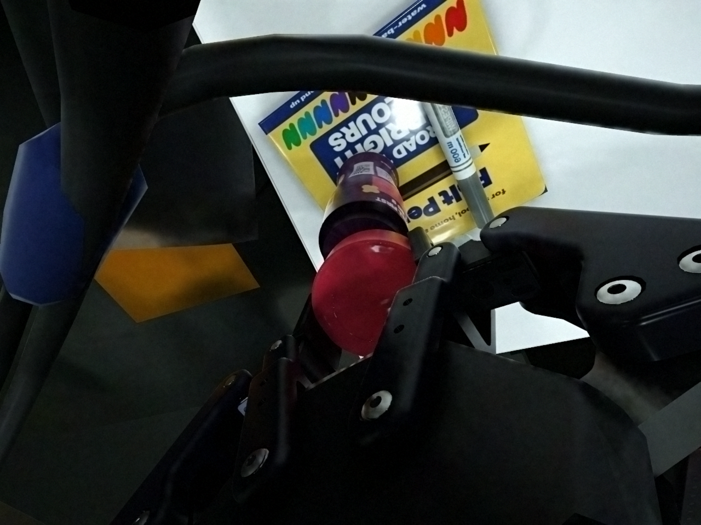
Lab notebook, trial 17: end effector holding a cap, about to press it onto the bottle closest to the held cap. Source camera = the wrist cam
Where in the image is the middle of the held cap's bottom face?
[376, 284]
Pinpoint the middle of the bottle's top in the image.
[363, 254]
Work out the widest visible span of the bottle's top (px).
82 px
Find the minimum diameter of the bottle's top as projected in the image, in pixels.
69 px
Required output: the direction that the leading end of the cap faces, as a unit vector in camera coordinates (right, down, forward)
[0.12, -0.28, 0.95]
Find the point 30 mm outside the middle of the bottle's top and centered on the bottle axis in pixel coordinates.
[360, 290]
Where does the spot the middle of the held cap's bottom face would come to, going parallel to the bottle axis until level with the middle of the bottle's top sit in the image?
[376, 250]
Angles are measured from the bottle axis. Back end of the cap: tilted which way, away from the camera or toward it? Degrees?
Toward the camera, 17°
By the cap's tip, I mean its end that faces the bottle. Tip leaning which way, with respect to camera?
Away from the camera.
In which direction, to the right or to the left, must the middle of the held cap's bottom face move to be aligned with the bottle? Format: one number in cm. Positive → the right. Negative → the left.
-0.69
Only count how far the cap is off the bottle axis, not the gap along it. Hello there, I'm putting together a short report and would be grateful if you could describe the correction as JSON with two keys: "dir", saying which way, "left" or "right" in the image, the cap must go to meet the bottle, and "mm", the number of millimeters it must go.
{"dir": "left", "mm": 6.9}
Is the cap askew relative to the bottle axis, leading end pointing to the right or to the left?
right
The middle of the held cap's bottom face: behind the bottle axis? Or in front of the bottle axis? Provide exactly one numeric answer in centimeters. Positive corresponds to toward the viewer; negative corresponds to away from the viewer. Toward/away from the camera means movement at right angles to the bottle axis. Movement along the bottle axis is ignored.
0.30
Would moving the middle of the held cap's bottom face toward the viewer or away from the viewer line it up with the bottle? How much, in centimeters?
away, 0.30 cm
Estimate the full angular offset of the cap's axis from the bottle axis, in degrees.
17°
